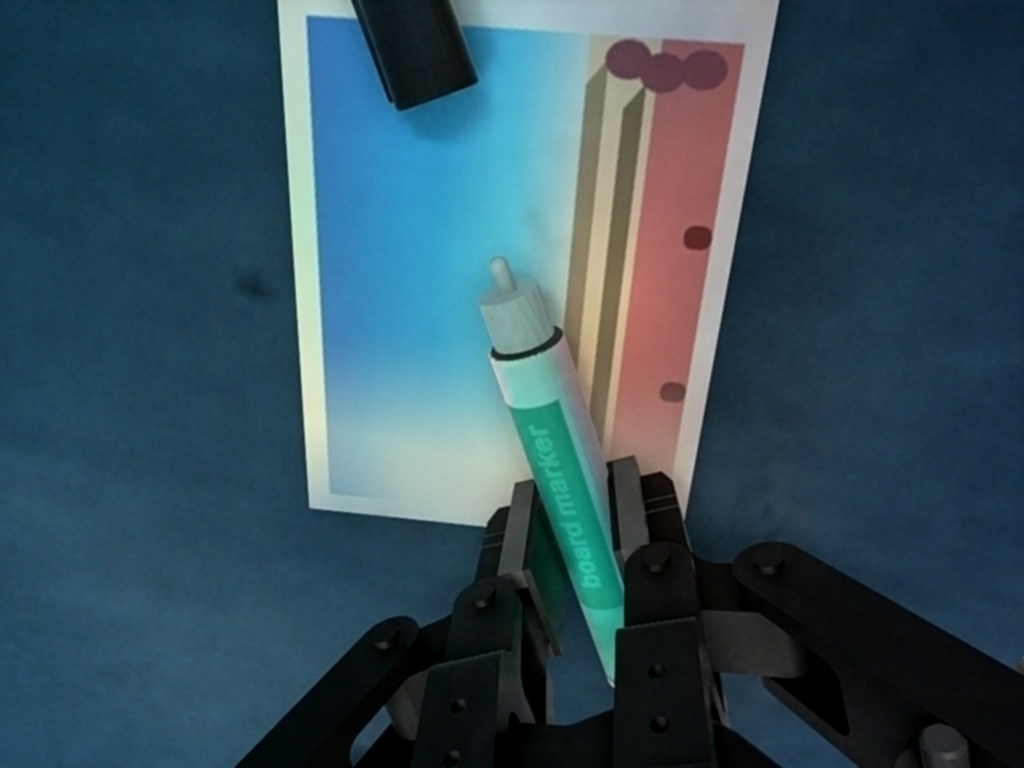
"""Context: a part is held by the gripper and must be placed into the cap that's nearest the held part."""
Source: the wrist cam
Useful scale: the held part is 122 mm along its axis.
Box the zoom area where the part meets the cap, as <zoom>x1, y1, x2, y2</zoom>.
<zoom>160, 10, 680, 530</zoom>
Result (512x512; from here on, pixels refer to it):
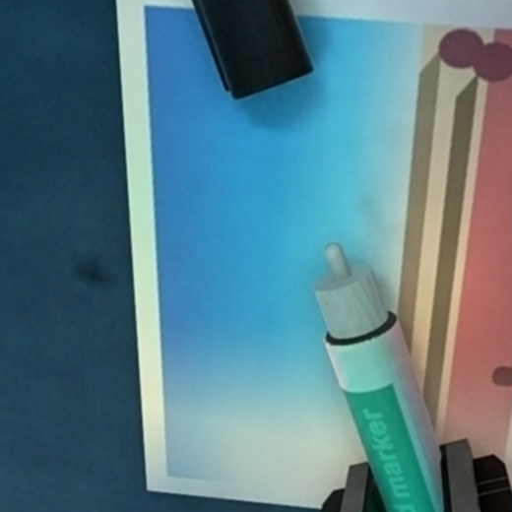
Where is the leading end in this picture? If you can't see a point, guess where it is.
(330, 242)
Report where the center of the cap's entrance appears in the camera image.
(274, 86)
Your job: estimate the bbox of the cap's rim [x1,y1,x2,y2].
[239, 73, 309, 99]
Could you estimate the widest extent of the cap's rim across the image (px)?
74 px
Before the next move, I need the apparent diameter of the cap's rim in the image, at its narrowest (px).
1 px
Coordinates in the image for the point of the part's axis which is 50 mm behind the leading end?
(401, 449)
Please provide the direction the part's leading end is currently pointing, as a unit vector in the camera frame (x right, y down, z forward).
[-0.31, -0.86, -0.41]
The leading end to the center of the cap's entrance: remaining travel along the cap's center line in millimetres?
30 mm
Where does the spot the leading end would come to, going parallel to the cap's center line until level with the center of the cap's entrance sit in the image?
(276, 85)
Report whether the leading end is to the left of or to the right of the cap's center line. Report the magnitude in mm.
0 mm
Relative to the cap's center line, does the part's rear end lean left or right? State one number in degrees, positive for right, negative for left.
0
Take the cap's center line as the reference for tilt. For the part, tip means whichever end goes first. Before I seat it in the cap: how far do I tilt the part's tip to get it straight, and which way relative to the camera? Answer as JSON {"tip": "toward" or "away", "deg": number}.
{"tip": "away", "deg": 3}
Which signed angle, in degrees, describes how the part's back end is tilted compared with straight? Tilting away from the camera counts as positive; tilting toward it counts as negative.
+3°
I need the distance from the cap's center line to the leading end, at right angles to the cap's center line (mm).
6 mm
